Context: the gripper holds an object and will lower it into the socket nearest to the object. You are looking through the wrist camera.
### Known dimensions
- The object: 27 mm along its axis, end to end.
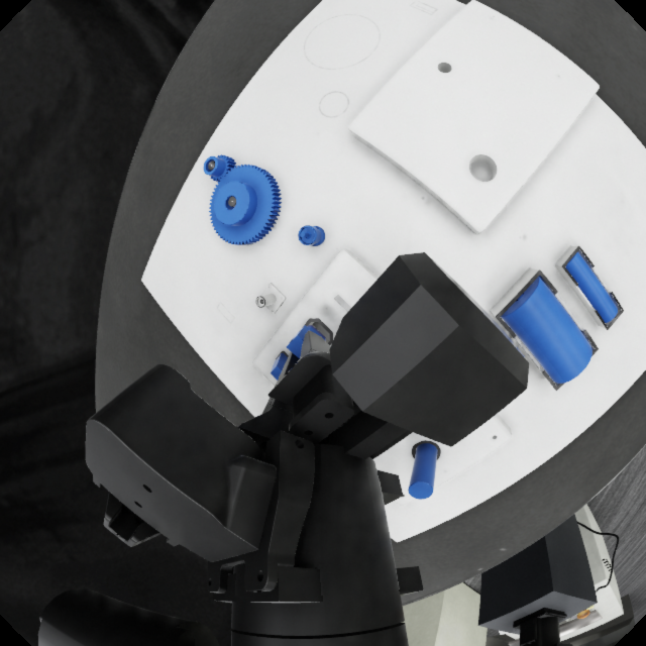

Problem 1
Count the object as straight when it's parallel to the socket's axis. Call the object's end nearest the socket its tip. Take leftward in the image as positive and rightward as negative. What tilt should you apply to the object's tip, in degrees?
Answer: -9°

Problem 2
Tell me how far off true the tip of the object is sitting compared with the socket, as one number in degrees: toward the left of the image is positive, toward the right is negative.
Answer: 9°

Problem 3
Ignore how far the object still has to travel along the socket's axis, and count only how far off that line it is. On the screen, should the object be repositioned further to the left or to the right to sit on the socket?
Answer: It should be repositioned further to the right.

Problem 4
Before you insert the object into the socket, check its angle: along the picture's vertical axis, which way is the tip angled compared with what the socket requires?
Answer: Up

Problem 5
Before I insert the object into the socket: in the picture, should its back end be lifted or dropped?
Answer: Lifted

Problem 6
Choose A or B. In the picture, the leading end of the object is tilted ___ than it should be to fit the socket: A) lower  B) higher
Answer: B
